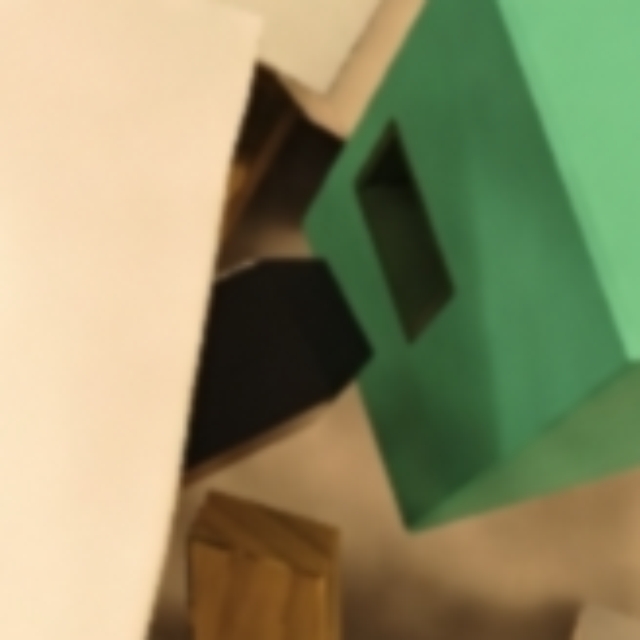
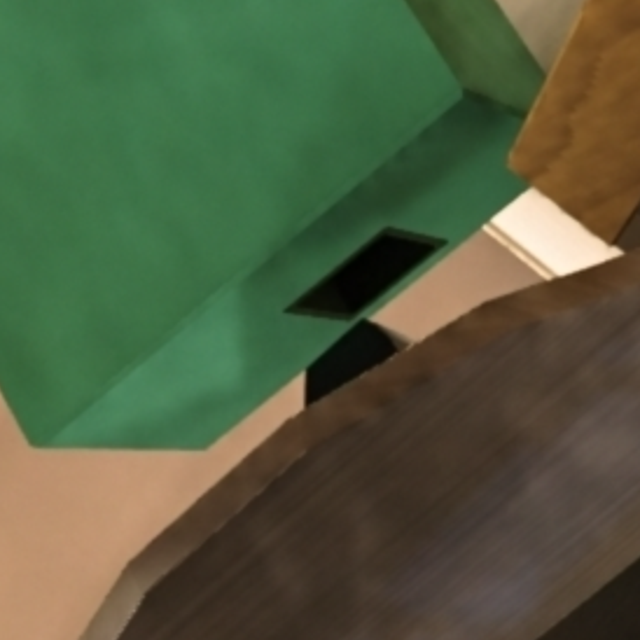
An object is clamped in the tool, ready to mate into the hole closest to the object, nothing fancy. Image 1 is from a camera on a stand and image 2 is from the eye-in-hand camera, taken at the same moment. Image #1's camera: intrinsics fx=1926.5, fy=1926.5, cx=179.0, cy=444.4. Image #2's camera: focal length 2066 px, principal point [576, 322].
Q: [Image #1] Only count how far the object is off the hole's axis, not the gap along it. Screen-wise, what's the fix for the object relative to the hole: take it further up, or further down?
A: Take it further up on the screen.
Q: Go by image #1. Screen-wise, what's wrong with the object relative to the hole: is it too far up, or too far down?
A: It's too far down on the screen.
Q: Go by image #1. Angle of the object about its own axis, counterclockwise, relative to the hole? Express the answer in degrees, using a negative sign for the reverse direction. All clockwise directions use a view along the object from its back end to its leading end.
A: -2
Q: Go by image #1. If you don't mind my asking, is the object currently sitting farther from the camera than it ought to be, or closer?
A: closer
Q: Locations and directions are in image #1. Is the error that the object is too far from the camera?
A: No
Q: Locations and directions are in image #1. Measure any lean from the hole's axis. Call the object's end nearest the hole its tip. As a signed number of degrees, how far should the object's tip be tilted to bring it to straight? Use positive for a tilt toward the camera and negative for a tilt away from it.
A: -2°
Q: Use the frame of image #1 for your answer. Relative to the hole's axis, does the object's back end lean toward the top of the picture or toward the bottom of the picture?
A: down
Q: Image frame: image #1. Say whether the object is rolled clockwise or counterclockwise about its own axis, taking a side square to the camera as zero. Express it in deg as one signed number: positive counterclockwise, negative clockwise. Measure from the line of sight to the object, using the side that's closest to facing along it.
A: 8
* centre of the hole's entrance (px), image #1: [401, 235]
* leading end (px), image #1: [342, 316]
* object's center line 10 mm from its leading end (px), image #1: [205, 383]
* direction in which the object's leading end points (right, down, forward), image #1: [0.89, -0.44, 0.14]
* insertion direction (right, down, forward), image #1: [0.95, -0.27, 0.19]
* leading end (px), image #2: [354, 351]
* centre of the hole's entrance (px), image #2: [367, 275]
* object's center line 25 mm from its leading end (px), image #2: [496, 579]
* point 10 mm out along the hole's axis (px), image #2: [424, 366]
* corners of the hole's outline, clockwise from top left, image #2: [294, 306], [383, 233], [438, 246], [353, 314]
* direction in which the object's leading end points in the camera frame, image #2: [-0.51, -0.73, 0.45]
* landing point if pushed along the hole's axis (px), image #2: [316, 290]
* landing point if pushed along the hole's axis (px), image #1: [436, 291]
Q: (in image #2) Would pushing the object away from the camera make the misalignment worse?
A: No
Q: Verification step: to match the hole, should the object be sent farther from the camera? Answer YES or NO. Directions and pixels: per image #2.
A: YES
